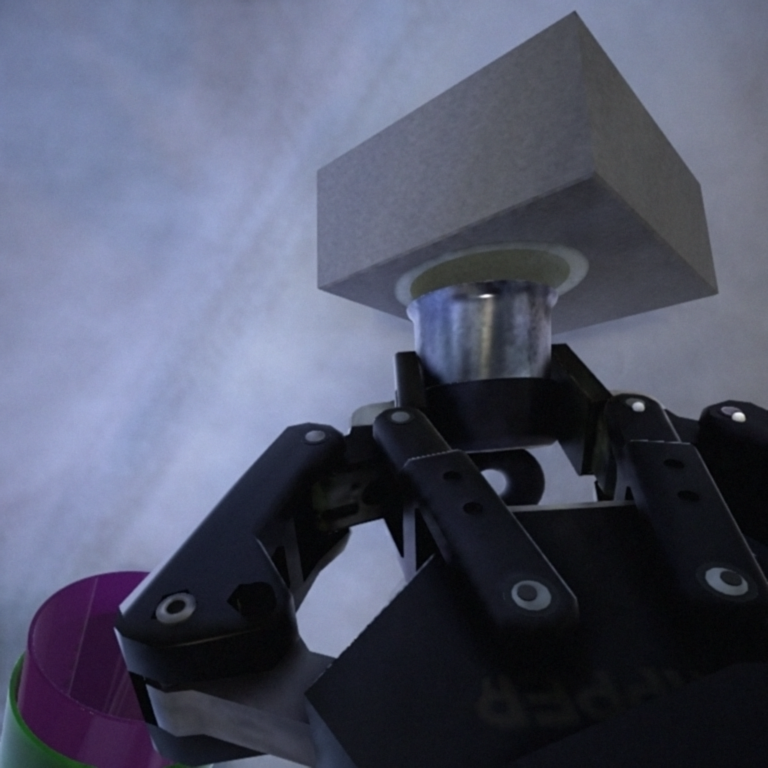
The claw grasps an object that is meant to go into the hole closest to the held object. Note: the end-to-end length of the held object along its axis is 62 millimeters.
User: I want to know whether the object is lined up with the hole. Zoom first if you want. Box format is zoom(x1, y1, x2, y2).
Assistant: zoom(290, 130, 650, 490)
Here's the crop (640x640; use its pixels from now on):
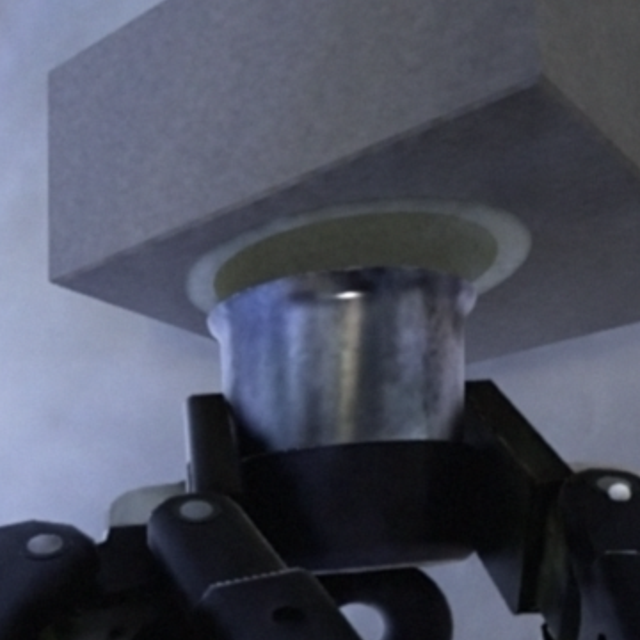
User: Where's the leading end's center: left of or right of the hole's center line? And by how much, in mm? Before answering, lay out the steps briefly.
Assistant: Leading end at (338, 310), hole at (352, 274)
Gap along the axis ≈ 3.5 mm
Pushed straight in, it lands at (337, 290)
Its miss has a component of 16.1 px left
Scale that way ≈ 6.41 px/mm
Offset = 16.1 / 6.41 = 2.5 mm
=> 2.5 mm left
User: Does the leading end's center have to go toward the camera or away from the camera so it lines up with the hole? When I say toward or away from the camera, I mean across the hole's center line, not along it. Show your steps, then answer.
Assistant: Leading end at (338, 310), hole at (352, 274)
Gap along the axis ≈ 3.5 mm
Pushed straight in, it lands at (337, 290)
Its miss has a component of 14.5 px away from the camera
Scale that way ≈ 2.34 px/mm
Offset = 14.5 / 2.34 = 6.2 mm
=> toward
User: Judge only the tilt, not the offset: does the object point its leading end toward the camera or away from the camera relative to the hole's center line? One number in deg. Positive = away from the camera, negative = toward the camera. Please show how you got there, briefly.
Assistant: Leading end at (338, 310)
30 mm back along its center line: (349, 495)
If it were straight, that would be at (351, 493)
The difference has a component of 1.7 px away from the camera
At about 1.13 px/mm, that's 1.7 / 1.13 = 1.5 mm
Its rear end leans asin(1.5 / 30) = 3° that way, so its leading end points toward the camera
=> -3
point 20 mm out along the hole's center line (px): (361, 397)
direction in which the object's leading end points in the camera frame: [-0.03, -0.98, 0.17]
